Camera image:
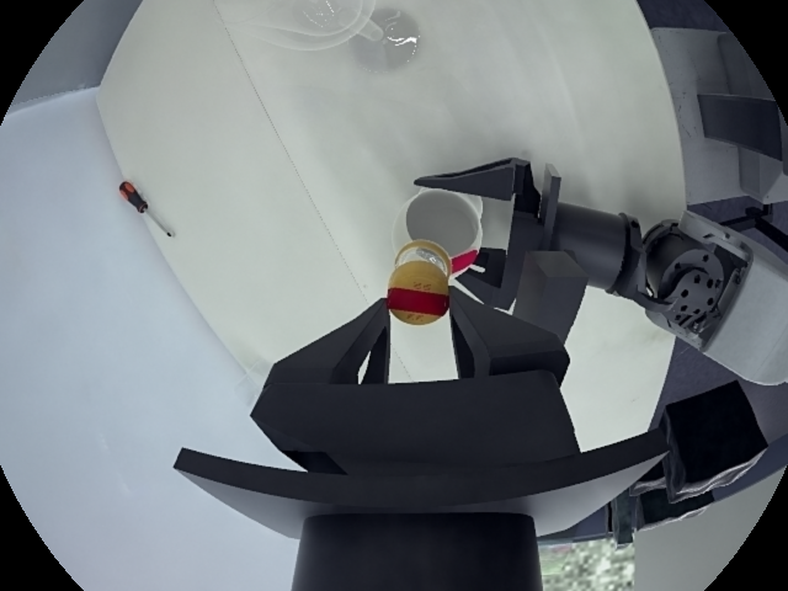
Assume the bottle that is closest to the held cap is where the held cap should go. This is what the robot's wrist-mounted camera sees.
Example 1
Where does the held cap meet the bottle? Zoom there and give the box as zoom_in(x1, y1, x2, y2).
zoom_in(350, 230, 480, 360)
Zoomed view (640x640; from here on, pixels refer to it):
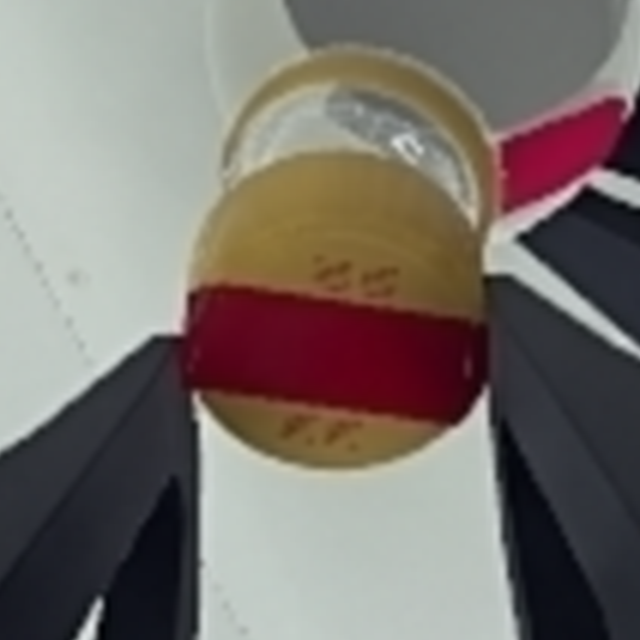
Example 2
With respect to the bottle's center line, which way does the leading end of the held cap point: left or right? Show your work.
Leading end at [336, 281]
10 mm back along its center line: [337, 339]
If it were straight, that would be at [314, 337]
The difference has a component of 22.4 px right
At about 10.6 px/mm, that's 22.4 / 10.6 = 2.1 mm
Its rear end leans asin(2.1 / 10) = 12° that way, so its leading end points left
Final answer: Left
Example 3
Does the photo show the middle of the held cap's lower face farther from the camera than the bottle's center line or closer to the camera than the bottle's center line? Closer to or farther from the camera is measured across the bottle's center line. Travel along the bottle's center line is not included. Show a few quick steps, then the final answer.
Leading end at [336, 281], bottle at [328, 255]
Gap along the axis ≈ 5.5 mm
Pushed straight on, it lands at [348, 253]
Its miss has a component of 9.3 px closer to the camera
Scale that way ≈ 8.13 px/mm
Offset = 9.3 / 8.13 = 1.1 mm
Final answer: Closer
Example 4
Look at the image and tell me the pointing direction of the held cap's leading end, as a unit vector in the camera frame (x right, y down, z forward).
[0.06, -0.56, 0.82]
